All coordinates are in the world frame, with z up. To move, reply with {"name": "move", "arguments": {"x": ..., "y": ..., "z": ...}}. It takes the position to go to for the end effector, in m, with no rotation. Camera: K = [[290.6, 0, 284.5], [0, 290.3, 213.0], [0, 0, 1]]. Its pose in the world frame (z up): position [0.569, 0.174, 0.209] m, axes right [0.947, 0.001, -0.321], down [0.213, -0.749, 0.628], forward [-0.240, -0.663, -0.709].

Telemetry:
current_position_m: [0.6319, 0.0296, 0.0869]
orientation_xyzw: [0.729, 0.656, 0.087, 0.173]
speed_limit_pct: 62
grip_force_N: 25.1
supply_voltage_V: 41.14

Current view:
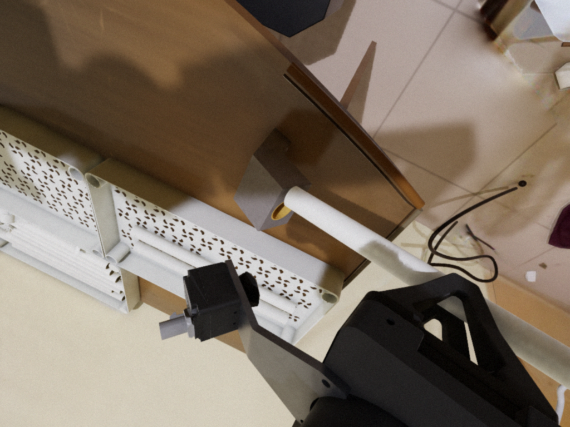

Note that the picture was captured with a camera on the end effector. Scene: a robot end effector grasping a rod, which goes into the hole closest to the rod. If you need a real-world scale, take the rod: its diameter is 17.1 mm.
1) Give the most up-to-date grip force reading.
25.1 N
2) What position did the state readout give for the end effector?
[0.6319, 0.0296, 0.0869]
